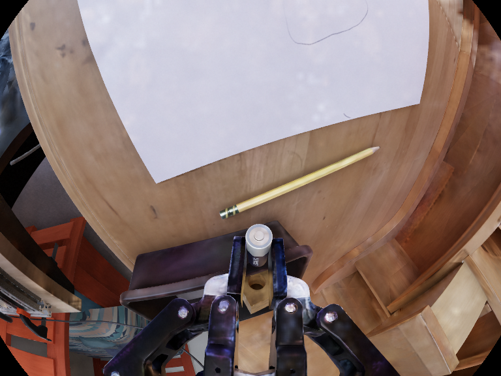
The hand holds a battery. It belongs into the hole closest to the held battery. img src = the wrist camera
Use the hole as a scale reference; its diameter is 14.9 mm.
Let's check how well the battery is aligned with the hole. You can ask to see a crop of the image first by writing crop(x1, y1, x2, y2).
crop(190, 180, 320, 310)
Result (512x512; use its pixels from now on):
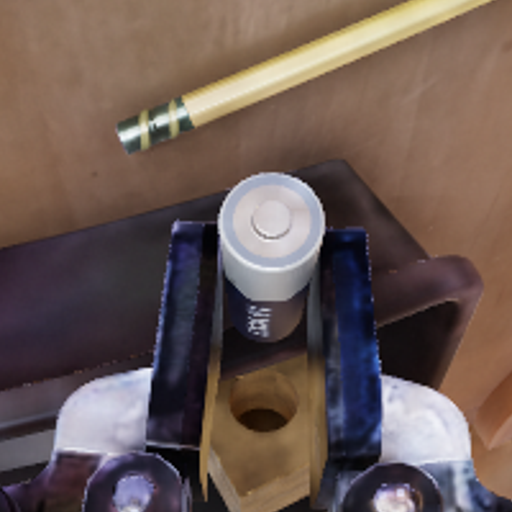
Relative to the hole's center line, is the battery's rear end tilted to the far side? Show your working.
If it were straight, the battery would be seen about 29° from end-on
It's seen about 13° from end-on
Its rear end leans 29 - 13 = 16° to the near side, so its leading end points to the far side
=> no
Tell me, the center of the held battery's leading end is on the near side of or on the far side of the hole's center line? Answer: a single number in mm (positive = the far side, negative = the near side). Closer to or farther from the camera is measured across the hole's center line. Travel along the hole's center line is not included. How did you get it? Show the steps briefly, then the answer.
Leading end at [265, 306], hole at [263, 400]
Gap along the axis ≈ 28.8 mm
Pushed straight in, it lands at [261, 368]
Its miss has a component of 31.5 px to the far side
Scale that way ≈ 4.12 px/mm
Offset = 31.5 / 4.12 = 7.6 mm
=> 7.6
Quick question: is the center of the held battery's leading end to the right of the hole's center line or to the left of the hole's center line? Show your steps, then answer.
Leading end at [265, 306], hole at [263, 400]
Gap along the axis ≈ 28.8 mm
Pushed straight in, it lands at [261, 368]
Its miss has a component of 3.8 px left
Scale that way ≈ 4.61 px/mm
Offset = 3.8 / 4.61 = 0.8 mm
=> left
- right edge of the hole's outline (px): [298, 402]
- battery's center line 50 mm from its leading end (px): [272, 218]
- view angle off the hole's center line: 22°
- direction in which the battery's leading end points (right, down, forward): [0.01, 0.55, 0.83]
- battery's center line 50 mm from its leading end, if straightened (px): [274, 132]
